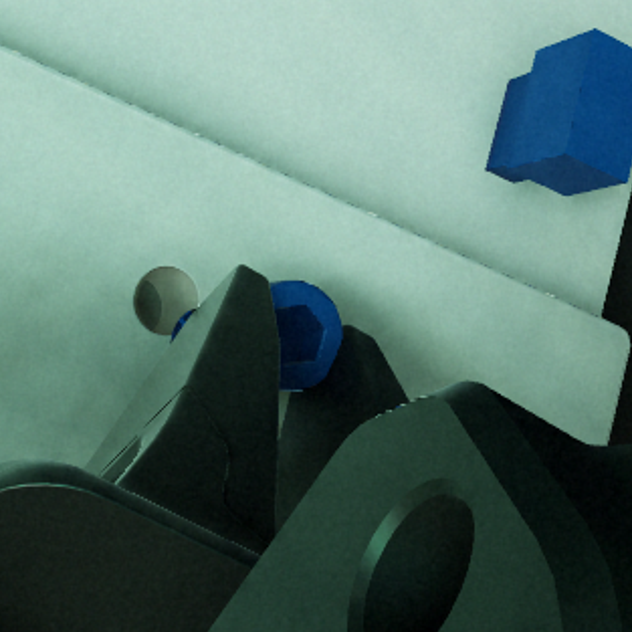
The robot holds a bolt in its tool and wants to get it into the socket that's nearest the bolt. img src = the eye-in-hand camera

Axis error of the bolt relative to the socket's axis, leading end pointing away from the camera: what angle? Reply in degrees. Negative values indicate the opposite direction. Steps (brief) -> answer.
If it were straight, the bolt would be seen about 22° from end-on
It's seen about 23° from end-on
Its rear end leans 23 - 22 = 1° farther from the camera, so its leading end points closer to the camera
Answer: -1
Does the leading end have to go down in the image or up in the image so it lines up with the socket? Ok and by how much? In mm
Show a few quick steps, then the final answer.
Leading end at (198, 339), socket at (167, 300)
Gap along the axis ≈ 5.1 mm
Pushed straight in, it lands at (184, 341)
Its miss has a component of 43.4 px down in the image
Scale that way ≈ 7.54 px/mm
Offset = 43.4 / 7.54 = 5.8 mm
Answer: up, 5.8 mm
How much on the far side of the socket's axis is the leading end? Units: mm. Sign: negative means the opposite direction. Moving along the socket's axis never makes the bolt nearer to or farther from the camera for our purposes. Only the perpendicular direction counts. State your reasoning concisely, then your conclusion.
Leading end at (198, 339), socket at (167, 300)
Gap along the axis ≈ 5.1 mm
Pushed straight in, it lands at (184, 341)
Its miss has a component of 11.0 px farther from the camera
Scale that way ≈ 7.09 px/mm
Offset = 11.0 / 7.09 = 1.6 mm
Answer: 1.6
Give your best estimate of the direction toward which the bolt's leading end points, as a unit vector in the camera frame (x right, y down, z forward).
[-0.52, 0.16, 0.84]
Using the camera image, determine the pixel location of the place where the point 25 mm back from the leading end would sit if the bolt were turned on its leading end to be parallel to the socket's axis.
(278, 329)
